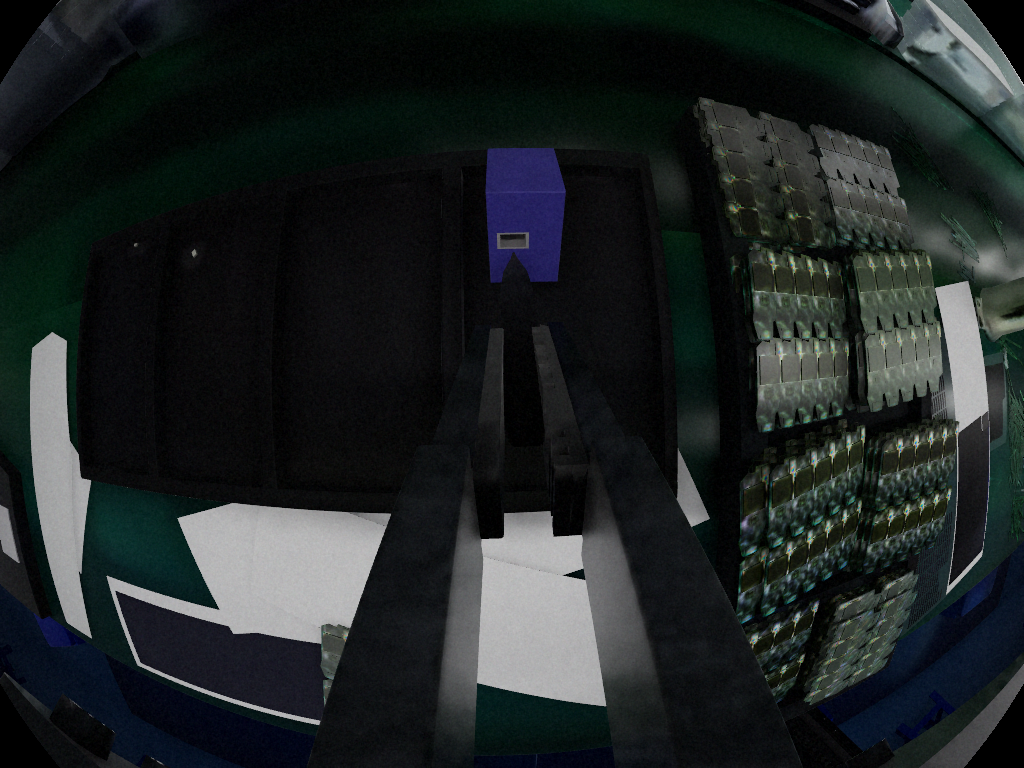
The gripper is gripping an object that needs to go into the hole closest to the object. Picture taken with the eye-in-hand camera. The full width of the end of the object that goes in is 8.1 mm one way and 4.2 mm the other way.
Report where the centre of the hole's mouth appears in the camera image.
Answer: (513, 240)

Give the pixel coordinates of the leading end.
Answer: (513, 253)

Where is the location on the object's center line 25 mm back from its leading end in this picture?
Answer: (514, 270)

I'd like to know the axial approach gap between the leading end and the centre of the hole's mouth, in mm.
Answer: 6

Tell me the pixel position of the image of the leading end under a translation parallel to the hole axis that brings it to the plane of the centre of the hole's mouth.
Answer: (513, 245)

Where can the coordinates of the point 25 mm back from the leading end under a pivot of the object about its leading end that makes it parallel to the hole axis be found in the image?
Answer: (515, 294)

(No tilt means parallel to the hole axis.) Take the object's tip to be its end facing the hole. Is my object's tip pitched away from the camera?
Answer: Yes.

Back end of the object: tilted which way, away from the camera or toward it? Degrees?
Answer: Toward the camera, 24°

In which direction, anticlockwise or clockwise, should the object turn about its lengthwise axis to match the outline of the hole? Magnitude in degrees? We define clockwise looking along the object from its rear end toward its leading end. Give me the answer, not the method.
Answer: 1° clockwise

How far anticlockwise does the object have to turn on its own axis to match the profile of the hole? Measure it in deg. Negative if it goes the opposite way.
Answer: -1

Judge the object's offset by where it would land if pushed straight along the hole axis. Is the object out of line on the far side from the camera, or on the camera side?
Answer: On the far side from the camera, 3 mm.

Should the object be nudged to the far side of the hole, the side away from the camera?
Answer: No

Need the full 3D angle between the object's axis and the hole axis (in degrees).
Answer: 24
